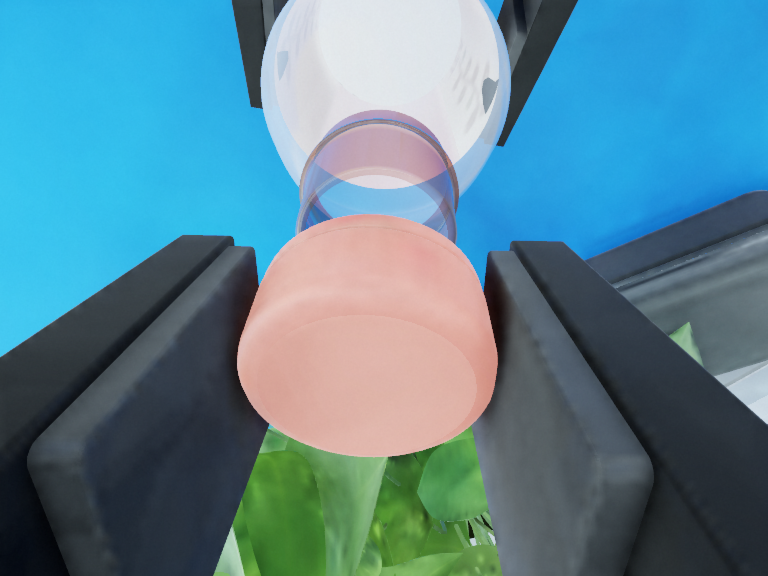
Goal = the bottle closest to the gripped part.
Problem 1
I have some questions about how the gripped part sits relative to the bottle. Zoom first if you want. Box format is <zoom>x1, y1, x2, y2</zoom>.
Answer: <zoom>120, 100, 470, 450</zoom>
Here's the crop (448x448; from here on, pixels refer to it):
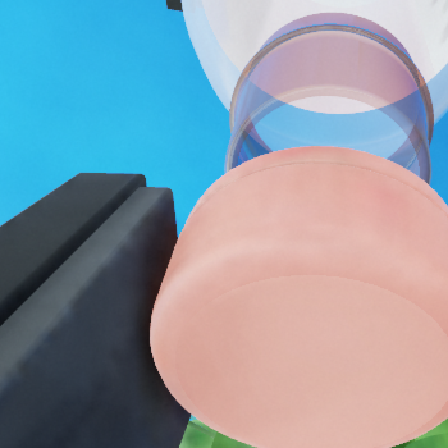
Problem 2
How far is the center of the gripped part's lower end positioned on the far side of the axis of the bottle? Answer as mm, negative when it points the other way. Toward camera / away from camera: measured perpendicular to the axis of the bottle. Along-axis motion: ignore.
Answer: 1.8
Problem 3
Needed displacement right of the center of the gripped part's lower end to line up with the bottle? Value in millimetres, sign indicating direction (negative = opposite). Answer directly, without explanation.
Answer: -0.1
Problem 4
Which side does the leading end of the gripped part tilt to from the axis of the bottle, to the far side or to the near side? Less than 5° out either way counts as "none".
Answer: none
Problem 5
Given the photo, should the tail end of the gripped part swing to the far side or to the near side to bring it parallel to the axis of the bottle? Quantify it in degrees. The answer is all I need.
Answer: near side, 1°
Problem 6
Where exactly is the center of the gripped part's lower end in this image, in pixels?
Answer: (323, 263)
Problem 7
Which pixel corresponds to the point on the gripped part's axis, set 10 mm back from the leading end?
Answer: (318, 334)
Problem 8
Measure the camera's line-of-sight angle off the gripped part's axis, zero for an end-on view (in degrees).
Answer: 42°
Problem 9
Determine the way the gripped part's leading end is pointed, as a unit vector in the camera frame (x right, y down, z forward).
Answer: [0.02, -0.64, 0.77]
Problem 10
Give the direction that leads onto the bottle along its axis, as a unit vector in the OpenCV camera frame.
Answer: [0.03, -0.62, 0.78]
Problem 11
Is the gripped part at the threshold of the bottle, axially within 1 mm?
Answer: no
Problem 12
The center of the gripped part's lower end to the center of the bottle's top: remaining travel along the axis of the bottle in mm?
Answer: 13.4 mm
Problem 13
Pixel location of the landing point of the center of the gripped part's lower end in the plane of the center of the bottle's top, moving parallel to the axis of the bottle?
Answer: (328, 193)
